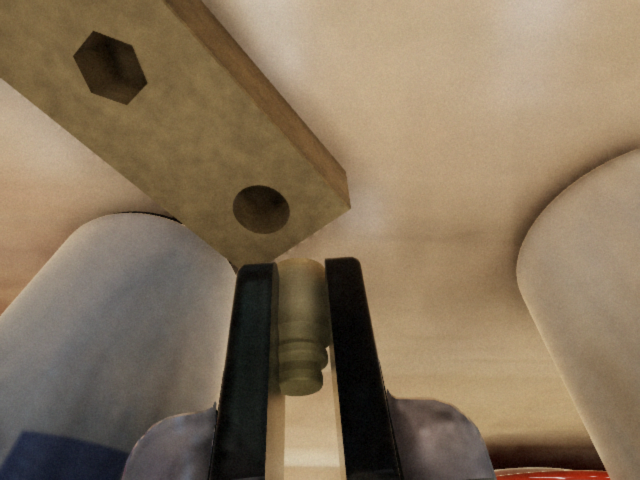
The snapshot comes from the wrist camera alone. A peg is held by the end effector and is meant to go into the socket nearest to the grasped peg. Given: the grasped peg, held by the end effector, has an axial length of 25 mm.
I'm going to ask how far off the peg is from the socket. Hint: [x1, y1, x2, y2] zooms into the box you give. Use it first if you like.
[160, 110, 530, 480]
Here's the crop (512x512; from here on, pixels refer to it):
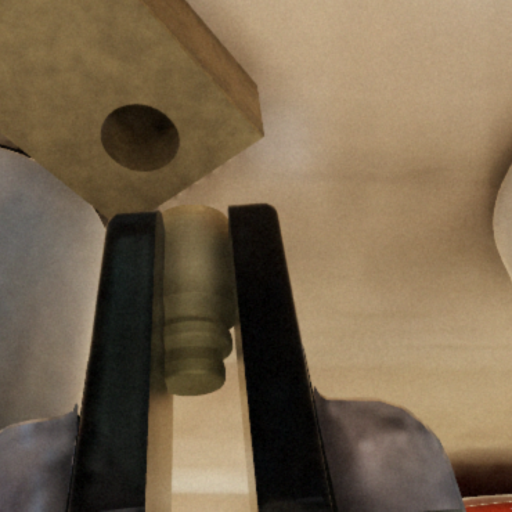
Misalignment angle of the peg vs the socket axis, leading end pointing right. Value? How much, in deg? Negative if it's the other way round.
-5
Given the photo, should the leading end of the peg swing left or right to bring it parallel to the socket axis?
right
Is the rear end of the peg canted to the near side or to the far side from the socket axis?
far side
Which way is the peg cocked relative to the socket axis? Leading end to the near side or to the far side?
near side
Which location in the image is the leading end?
[190, 228]
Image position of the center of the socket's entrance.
[140, 139]
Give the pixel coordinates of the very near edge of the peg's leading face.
[197, 201]
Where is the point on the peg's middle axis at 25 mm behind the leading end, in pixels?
[195, 387]
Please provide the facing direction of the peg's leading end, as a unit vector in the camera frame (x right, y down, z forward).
[-0.06, -0.75, 0.66]
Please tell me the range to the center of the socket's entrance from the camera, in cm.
10.5 cm
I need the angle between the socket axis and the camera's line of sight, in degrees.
34°
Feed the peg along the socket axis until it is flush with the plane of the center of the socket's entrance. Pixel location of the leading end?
[195, 141]
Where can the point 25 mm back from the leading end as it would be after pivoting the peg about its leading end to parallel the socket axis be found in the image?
[183, 368]
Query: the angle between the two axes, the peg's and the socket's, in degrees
12°
